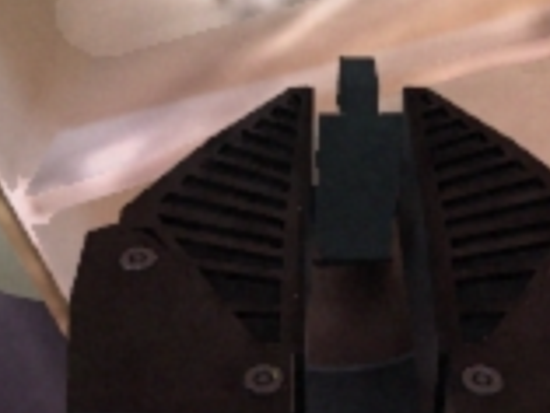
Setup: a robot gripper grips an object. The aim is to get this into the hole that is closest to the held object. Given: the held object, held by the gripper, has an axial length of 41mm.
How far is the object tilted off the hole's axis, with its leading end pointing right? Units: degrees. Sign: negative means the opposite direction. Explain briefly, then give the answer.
Leading end at (352, 259)
30 mm back along its center line: (359, 120)
If it were straight, that would be at (328, 120)
The difference has a component of 30.3 px right
At about 6.0 px/mm, that's 30.3 / 6.0 = 5.0 mm
Its back end leans asin(5.0 / 30) = 10° that way, so its leading end points left
Final answer: -10
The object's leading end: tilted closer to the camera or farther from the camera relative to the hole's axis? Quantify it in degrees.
2° farther
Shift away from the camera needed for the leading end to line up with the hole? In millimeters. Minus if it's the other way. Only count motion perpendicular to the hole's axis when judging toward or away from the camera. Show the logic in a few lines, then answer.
Leading end at (352, 259), hole at (352, 261)
Gap along the axis ≈ 0.3 mm
Pushed straight in, it lands at (353, 260)
Its miss has a component of 0.6 px farther from the camera
Scale that way ≈ 3.52 px/mm
Offset = 0.6 / 3.52 = 0.2 mm
Final answer: -0.2
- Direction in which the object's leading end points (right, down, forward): [-0.02, 0.85, 0.52]
